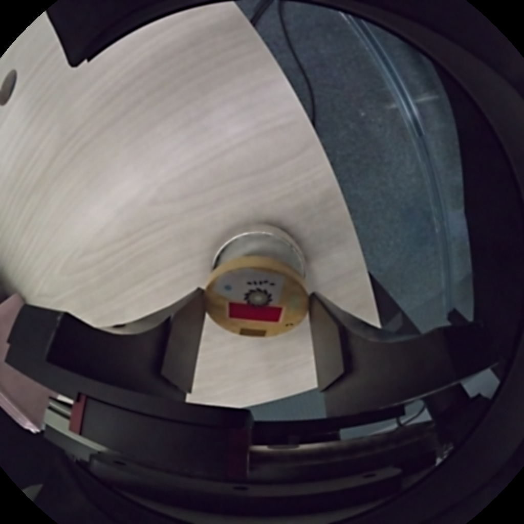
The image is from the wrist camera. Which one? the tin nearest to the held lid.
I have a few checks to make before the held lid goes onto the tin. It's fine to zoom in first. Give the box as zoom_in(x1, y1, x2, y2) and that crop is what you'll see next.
zoom_in(160, 170, 360, 370)
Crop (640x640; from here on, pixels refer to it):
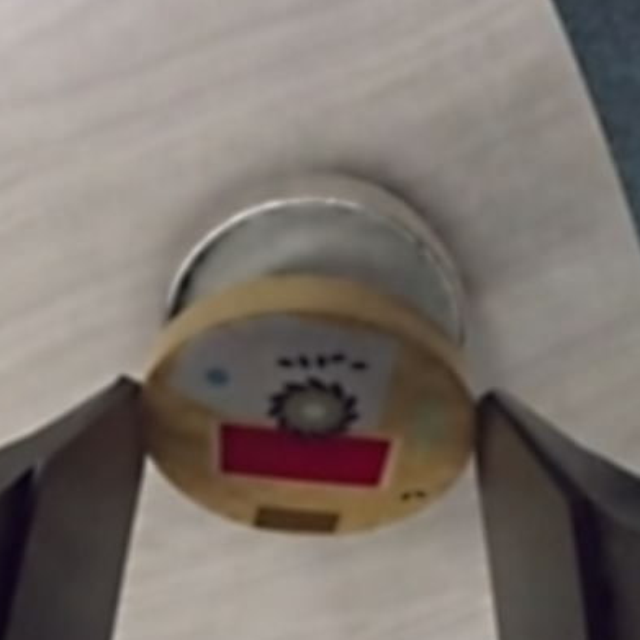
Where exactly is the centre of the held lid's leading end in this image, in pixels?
[308, 409]
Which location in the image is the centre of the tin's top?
[312, 344]
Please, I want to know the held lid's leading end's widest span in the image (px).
332 px
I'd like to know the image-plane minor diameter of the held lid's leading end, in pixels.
231 px
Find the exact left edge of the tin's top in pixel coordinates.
[159, 337]
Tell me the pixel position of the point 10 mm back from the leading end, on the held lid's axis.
[305, 445]
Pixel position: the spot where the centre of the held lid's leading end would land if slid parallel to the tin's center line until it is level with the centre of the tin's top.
[309, 383]
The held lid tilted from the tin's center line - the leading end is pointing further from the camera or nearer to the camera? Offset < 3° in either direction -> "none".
Nearer
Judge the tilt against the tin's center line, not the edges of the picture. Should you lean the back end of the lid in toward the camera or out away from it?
toward
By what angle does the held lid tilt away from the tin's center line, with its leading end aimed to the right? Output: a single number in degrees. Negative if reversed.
1
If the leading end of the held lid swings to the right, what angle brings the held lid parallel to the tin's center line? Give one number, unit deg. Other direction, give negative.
-1
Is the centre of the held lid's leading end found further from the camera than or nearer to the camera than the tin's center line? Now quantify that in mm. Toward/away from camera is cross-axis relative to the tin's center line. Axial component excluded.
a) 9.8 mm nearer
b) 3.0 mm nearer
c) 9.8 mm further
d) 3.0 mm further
c
